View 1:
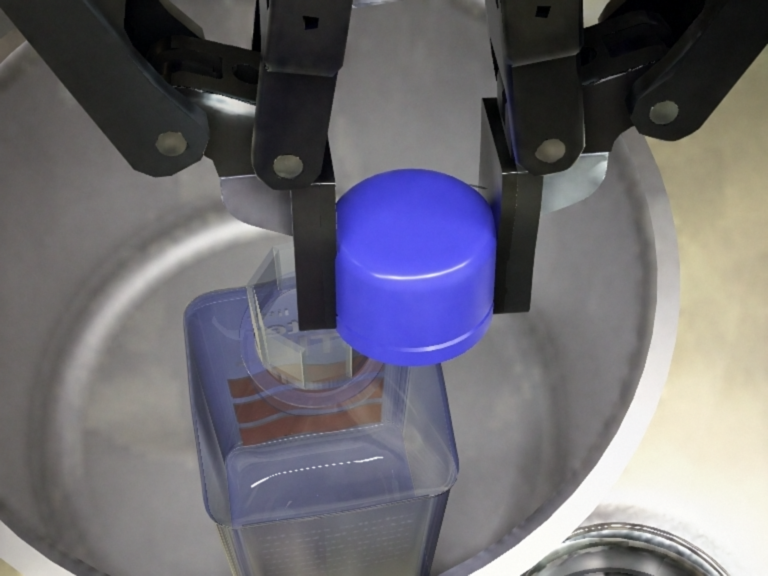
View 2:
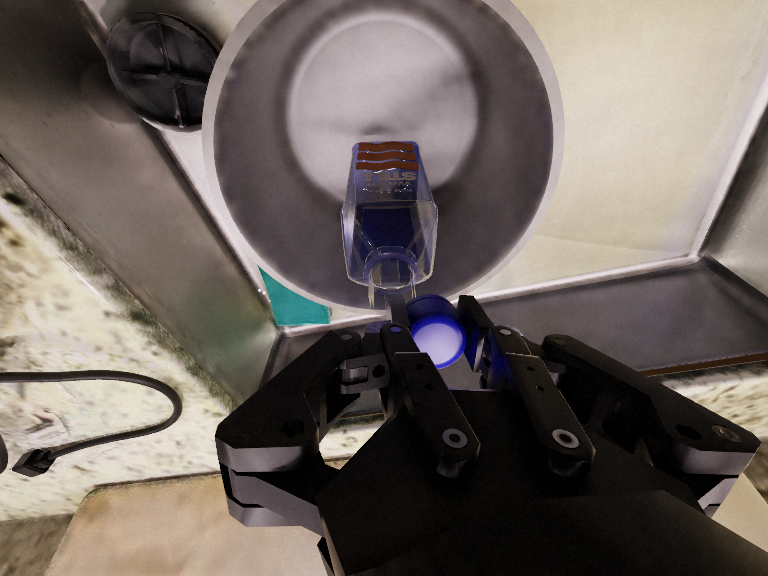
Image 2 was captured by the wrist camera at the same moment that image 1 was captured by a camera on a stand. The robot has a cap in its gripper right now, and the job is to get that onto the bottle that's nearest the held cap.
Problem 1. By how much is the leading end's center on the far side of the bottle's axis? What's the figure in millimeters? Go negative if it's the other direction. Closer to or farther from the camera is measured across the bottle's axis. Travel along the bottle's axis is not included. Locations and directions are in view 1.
-5.4

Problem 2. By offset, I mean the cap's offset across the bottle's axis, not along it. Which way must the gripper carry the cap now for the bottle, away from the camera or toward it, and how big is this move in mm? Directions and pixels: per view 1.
Away from the camera, 5.4 mm.

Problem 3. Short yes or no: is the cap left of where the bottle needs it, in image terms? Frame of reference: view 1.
No

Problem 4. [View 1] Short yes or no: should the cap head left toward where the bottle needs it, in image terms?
Yes

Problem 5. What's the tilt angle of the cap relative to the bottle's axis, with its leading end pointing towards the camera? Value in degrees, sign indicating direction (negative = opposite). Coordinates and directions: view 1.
+18

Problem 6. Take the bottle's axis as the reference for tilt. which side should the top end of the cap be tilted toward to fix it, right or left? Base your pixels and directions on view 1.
right

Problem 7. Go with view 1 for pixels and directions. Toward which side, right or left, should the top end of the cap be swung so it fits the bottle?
right
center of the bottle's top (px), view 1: (311, 293)
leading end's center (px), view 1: (411, 303)
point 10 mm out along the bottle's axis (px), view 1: (310, 271)
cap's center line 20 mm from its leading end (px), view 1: (412, 227)
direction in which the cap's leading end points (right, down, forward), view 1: [0.01, 0.69, 0.72]
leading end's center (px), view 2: (427, 321)
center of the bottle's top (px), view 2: (392, 300)
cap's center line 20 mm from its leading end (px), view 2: (434, 341)
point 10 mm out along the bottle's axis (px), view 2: (393, 313)
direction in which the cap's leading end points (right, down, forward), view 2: [-0.03, -0.37, 0.93]
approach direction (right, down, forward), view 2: [-0.02, -0.64, 0.77]
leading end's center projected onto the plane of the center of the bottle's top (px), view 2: (426, 311)
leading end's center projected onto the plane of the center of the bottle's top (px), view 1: (409, 319)

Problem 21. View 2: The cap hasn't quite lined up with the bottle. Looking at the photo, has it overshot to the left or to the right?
It has overshot to the right.

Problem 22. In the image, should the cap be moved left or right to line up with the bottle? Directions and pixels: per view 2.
Left
